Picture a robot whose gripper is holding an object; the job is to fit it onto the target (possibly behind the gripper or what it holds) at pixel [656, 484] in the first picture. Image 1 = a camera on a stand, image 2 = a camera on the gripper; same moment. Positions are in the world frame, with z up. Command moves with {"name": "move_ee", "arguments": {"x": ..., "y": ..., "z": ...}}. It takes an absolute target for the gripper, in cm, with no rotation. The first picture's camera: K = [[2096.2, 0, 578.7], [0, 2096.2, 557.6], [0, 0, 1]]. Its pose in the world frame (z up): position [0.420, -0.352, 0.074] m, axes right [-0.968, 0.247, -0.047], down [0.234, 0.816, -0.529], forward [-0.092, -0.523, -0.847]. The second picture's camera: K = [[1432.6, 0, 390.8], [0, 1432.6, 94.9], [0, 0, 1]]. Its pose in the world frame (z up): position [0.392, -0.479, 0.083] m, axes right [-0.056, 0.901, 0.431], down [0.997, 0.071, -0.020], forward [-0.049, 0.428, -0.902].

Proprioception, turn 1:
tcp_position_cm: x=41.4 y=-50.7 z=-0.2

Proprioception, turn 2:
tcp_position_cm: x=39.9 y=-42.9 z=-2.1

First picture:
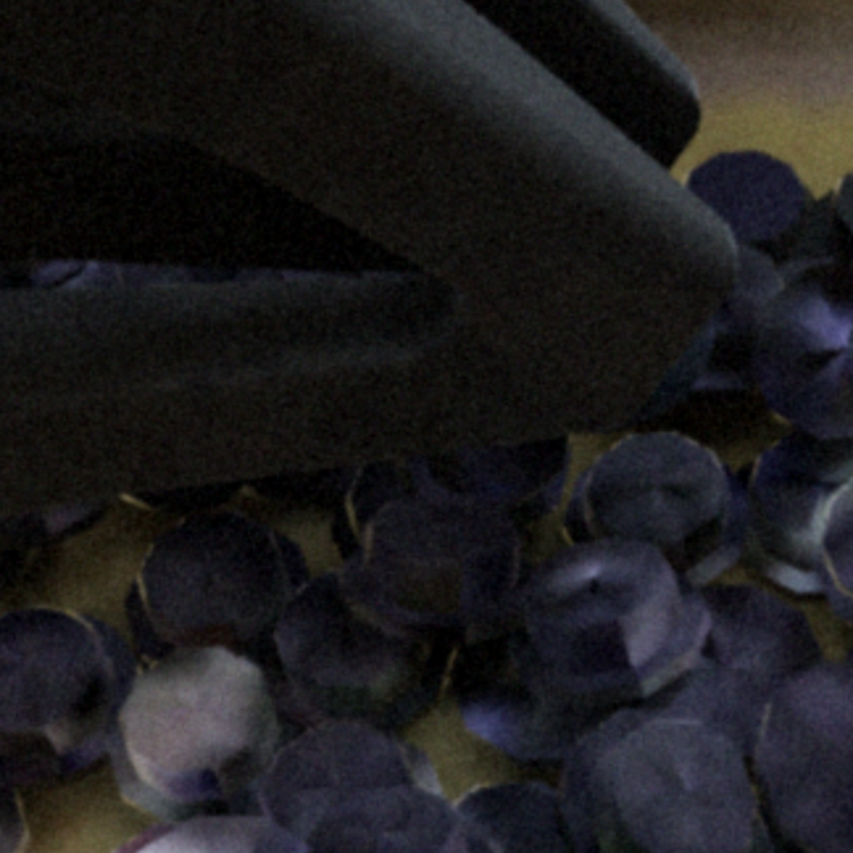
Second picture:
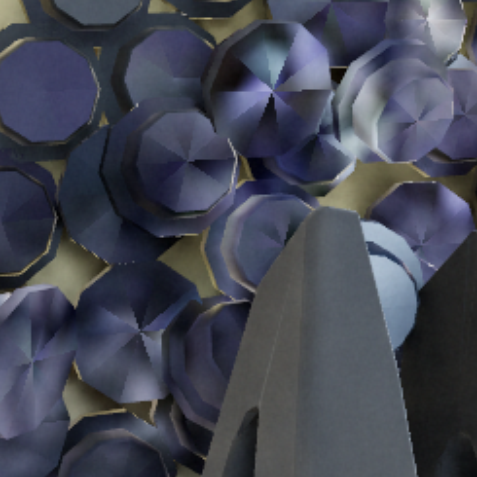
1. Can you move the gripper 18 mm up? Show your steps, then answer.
Now at x=39.9 y=-42.9 z=-2.1
Move by x=0.0 y=0.0 z=1.8
x: 39.9 + 0.0 = 39.9
y: -42.9 + 0.0 = -42.9
z: -2.1 + 1.8 = -0.3
=> {"name": "move_ee", "arguments": {"x": 39.9, "y": -42.9, "z": -0.3}}
